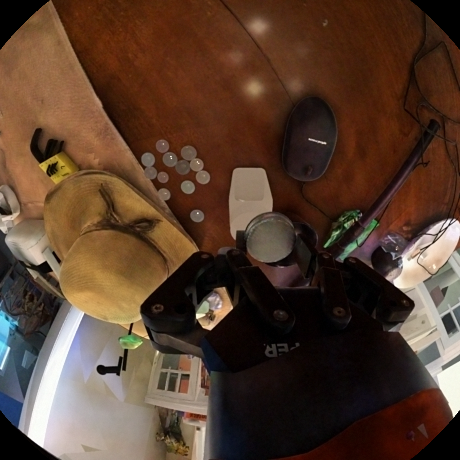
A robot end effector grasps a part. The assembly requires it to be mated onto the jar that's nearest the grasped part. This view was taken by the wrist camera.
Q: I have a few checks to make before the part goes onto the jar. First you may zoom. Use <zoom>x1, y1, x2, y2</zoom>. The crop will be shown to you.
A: <zoom>210, 190, 350, 330</zoom>
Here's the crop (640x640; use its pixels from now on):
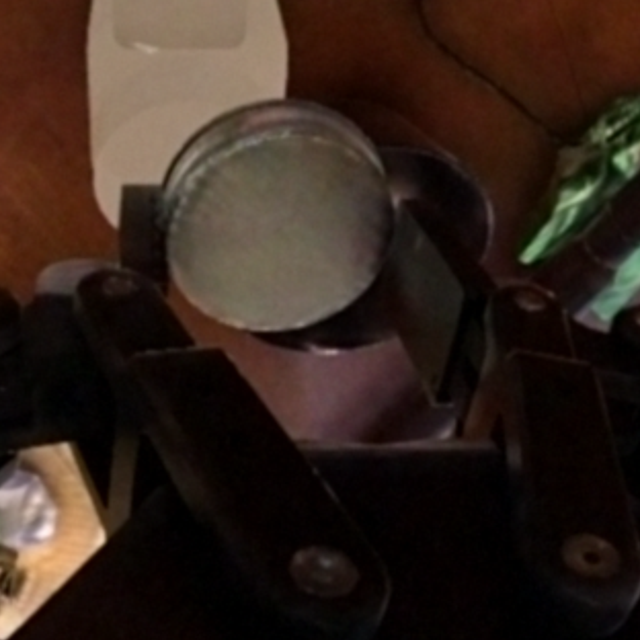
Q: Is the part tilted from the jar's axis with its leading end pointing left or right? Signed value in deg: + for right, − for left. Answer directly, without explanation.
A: -3
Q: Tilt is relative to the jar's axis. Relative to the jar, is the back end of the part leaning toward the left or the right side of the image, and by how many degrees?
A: Toward the right side, 3 degrees
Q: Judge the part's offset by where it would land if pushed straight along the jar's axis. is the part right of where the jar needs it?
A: yes
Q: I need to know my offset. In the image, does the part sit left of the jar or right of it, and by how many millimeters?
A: Right of it, 15.6 mm
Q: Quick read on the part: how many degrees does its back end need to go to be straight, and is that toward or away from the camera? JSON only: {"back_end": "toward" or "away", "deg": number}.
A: {"back_end": "away", "deg": 9}
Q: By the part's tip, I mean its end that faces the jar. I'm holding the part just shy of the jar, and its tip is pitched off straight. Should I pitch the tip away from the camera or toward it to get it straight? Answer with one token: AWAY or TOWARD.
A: TOWARD
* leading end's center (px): (272, 205)
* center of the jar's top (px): (188, 182)
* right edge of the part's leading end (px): (386, 190)
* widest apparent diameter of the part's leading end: 230 px
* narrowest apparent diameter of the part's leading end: 197 px
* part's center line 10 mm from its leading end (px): (280, 234)
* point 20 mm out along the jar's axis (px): (191, 252)
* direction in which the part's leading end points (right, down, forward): [0.02, -0.49, 0.87]
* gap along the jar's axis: 8.9 mm
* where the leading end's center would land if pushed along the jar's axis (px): (268, 175)
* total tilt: 9 degrees
